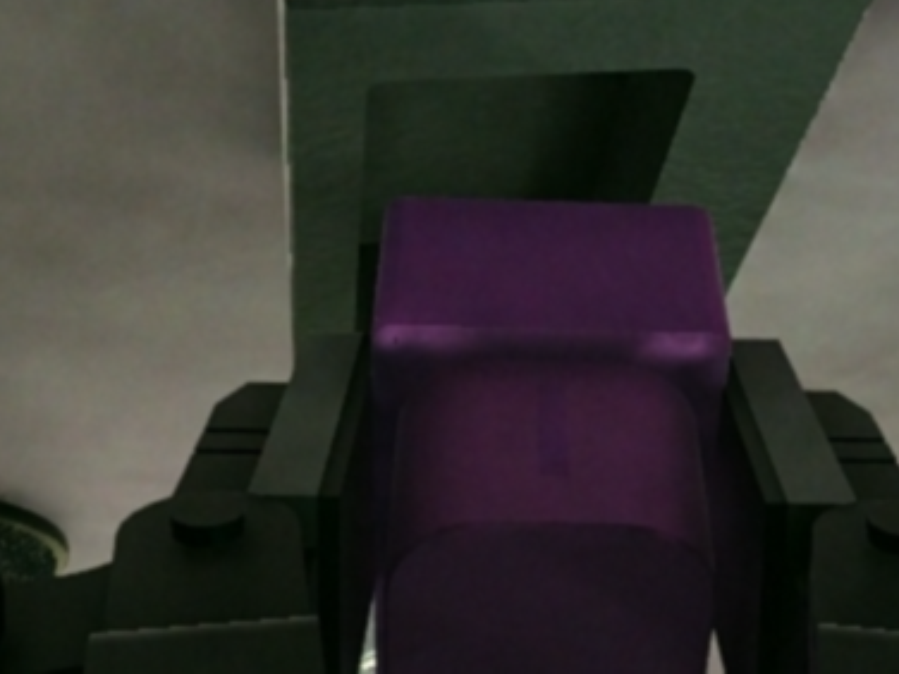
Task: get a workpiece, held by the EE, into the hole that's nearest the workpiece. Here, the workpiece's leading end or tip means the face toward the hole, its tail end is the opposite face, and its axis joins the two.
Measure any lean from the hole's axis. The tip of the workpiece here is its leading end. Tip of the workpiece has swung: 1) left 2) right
2
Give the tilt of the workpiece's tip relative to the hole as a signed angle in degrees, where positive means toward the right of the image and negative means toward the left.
+5°
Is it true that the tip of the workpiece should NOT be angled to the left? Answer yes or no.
no
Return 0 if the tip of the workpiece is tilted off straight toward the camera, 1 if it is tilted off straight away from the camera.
1
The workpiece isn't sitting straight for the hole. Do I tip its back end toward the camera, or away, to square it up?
Away
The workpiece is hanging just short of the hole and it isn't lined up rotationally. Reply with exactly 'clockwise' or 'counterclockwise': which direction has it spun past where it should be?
counterclockwise
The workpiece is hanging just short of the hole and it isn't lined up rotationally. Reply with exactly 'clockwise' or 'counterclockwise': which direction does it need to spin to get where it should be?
clockwise
